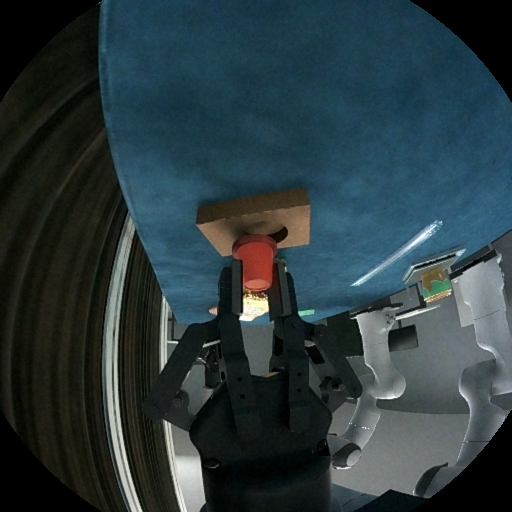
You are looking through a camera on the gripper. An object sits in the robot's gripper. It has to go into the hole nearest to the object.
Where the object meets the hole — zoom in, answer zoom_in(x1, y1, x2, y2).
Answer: zoom_in(190, 180, 330, 320)
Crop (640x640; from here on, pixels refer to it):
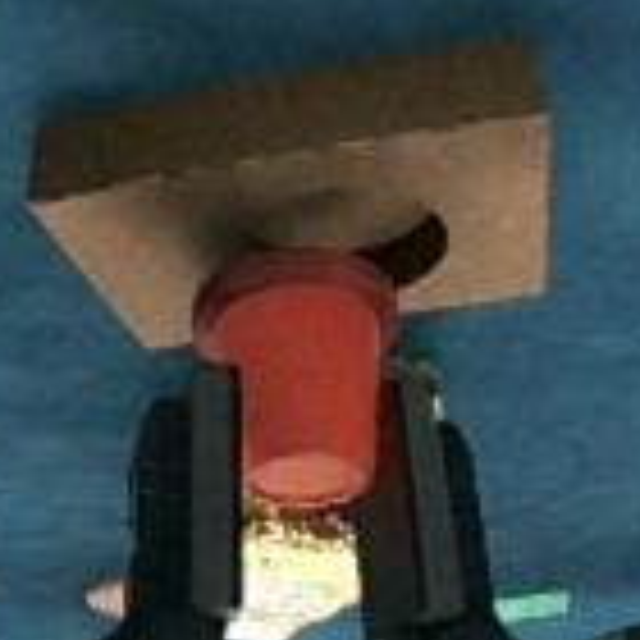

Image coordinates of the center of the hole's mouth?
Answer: (340, 251)

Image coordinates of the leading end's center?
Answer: (294, 307)

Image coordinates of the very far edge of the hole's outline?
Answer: (341, 302)

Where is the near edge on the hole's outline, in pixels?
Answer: (338, 188)

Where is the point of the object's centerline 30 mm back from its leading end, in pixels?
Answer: (305, 478)

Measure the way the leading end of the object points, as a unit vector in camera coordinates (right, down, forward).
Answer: [-0.06, -0.85, 0.52]

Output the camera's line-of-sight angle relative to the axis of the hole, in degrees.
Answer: 58.9 degrees

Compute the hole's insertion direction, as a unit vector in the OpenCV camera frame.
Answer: [-0.05, -0.90, 0.43]

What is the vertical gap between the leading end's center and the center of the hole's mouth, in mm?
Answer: 8.3 mm

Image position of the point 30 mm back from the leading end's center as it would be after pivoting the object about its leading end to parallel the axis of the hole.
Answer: (304, 485)

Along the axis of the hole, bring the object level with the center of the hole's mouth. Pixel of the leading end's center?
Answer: (291, 263)

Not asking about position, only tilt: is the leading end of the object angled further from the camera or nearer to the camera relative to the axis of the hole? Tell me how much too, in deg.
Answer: further, 6.0 degrees

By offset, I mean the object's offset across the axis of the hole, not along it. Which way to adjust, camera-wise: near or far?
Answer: Near.

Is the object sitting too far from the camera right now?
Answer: Yes

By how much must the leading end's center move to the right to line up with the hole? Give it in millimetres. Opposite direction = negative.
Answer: 8.0

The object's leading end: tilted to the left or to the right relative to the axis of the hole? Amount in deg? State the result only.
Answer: left, 0.6 degrees

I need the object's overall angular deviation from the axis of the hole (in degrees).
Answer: 6.1 degrees
